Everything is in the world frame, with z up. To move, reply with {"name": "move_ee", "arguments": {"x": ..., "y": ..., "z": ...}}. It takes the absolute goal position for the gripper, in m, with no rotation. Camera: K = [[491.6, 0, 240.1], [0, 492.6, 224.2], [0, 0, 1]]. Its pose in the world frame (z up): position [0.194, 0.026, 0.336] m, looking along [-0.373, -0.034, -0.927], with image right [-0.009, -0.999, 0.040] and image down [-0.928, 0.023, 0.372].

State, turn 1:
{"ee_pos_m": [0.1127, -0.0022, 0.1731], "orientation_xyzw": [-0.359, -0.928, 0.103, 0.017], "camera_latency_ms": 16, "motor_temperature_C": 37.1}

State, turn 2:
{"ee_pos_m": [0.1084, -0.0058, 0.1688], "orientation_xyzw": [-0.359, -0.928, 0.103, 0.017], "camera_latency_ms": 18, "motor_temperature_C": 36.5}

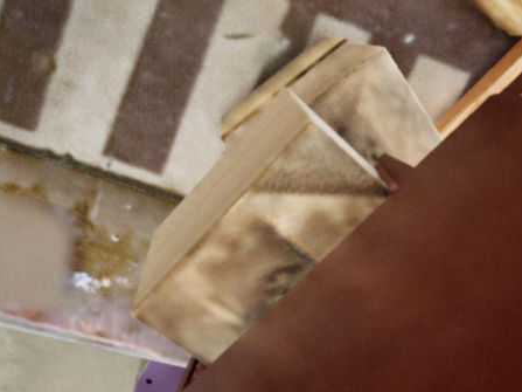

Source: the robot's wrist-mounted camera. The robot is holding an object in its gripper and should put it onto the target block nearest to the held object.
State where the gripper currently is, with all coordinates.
[0.1084, -0.0058, 0.1688]
